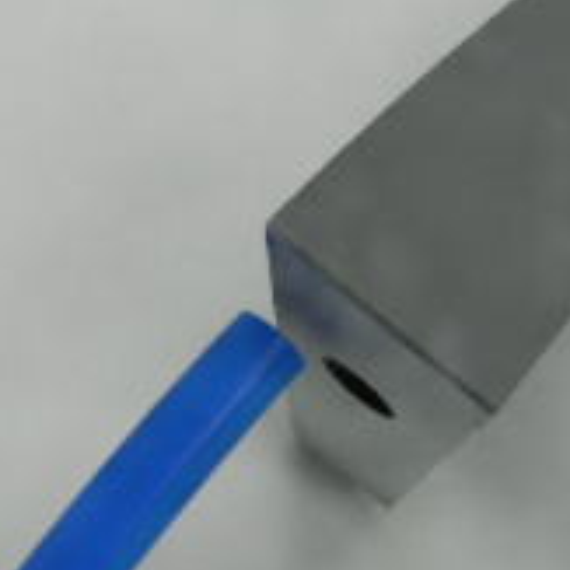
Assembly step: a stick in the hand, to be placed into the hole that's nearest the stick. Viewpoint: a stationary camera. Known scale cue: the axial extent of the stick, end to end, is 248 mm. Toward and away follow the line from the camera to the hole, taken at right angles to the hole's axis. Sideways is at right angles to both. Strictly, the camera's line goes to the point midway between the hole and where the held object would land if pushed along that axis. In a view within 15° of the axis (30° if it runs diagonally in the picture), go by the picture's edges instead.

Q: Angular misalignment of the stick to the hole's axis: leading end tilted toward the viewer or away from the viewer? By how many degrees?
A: Away, 3.3°
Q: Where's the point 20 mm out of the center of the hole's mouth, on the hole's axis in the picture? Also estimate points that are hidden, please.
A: [233, 539]
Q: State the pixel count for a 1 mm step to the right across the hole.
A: 9.7
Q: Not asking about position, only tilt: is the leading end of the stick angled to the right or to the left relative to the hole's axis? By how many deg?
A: Right, 0.9°
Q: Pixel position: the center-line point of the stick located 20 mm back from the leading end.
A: [129, 500]
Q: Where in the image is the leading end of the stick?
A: [273, 338]
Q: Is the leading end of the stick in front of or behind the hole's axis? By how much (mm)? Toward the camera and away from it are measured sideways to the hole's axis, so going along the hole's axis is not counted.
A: In front, 6.4 mm
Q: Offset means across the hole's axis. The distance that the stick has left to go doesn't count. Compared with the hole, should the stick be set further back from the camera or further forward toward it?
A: Further back
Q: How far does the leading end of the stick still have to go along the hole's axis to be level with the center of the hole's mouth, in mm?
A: 3.3 mm
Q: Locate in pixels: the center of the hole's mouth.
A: [358, 388]
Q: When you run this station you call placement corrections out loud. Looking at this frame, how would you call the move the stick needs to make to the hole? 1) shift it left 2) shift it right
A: 2
